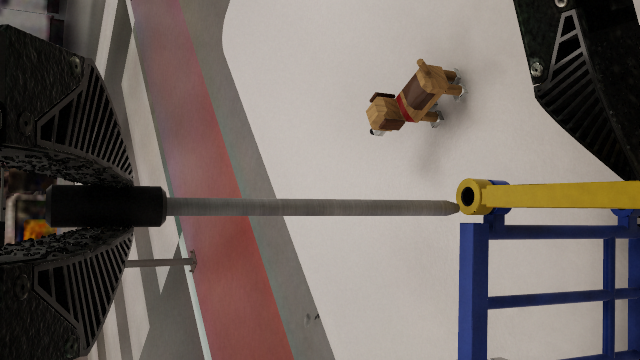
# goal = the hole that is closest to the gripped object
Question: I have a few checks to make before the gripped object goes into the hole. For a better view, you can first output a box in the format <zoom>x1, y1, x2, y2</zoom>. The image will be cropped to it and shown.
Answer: <zoom>400, 170, 500, 270</zoom>
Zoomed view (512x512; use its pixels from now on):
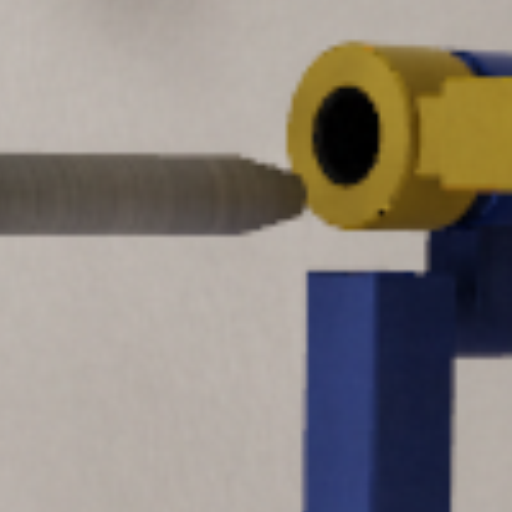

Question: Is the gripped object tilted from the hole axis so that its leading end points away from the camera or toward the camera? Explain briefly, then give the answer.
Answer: If it were straight, the gripped object would be seen about 50° from end-on
It's seen about 56° from end-on
Its tail end leans 56 - 50 = 6° away from the camera, so its leading end points toward the camera
Final answer: Toward

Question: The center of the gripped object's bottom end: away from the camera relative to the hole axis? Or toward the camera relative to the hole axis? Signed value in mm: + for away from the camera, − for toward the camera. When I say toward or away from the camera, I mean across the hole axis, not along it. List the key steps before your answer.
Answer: Leading end at [294, 195], hole at [345, 136]
Gap along the axis ≈ 2.7 mm
Pushed straight in, it lands at [322, 196]
Its miss has a component of 22.7 px away from the camera
Scale that way ≈ 9.0 px/mm
Offset = 22.7 / 9.0 = 2.5 mm
Final answer: 2.5
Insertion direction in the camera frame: [0.88, 0.04, 0.47]
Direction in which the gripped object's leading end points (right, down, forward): [0.93, 0.02, 0.37]
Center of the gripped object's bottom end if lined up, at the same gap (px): [317, 135]
